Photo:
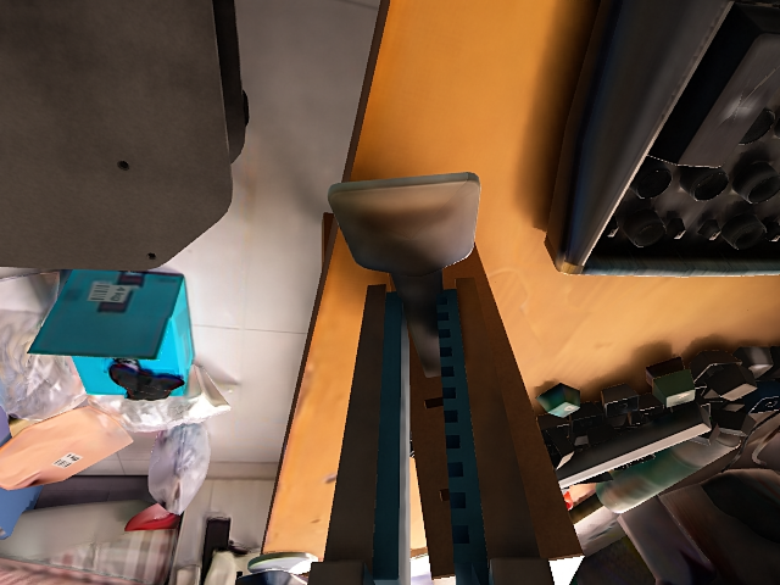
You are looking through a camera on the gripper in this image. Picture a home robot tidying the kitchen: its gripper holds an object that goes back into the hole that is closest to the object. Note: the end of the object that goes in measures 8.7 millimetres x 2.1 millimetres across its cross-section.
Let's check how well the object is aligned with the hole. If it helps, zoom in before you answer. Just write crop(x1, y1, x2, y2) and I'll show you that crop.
crop(340, 280, 560, 500)
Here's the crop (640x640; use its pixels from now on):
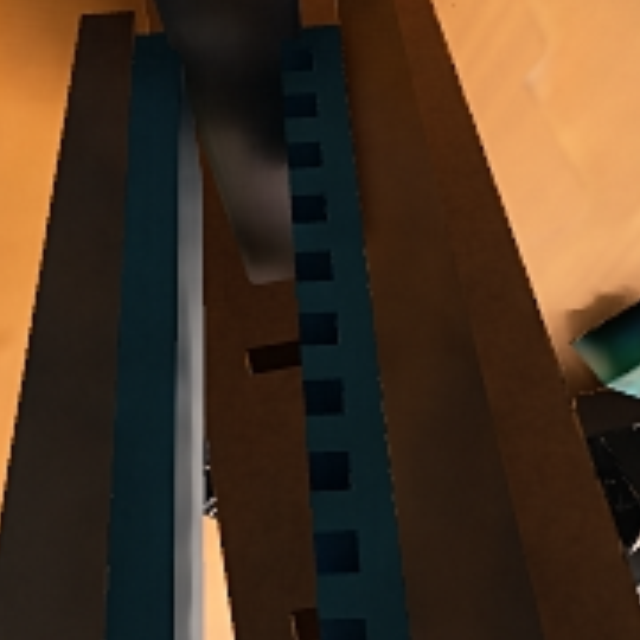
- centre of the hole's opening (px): (295, 353)
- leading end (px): (280, 274)
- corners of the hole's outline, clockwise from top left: (244, 349), (341, 331), (347, 357), (249, 375)
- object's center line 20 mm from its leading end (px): (258, 144)
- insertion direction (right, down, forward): [0.17, 0.66, 0.73]
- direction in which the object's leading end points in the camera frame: [0.16, 0.61, 0.78]
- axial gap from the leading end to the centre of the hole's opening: 18.3 mm
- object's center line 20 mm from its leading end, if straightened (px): (252, 127)
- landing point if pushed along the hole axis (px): (300, 378)
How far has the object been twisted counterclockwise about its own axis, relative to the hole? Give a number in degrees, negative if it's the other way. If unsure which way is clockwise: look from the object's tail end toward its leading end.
-6.5
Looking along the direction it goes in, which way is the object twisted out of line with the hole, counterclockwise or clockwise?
It's twisted 6.5° clockwise out of line.
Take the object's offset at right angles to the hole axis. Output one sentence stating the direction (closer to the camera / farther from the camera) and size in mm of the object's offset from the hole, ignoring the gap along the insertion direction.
The object is 2.6 mm closer to the camera.
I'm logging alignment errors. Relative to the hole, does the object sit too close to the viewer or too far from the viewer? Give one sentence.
It sits too close to the viewer.
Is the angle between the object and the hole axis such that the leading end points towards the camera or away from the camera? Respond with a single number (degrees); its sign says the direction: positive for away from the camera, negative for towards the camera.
+4.4
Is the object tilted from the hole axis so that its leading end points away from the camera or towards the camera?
away
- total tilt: 4.4°
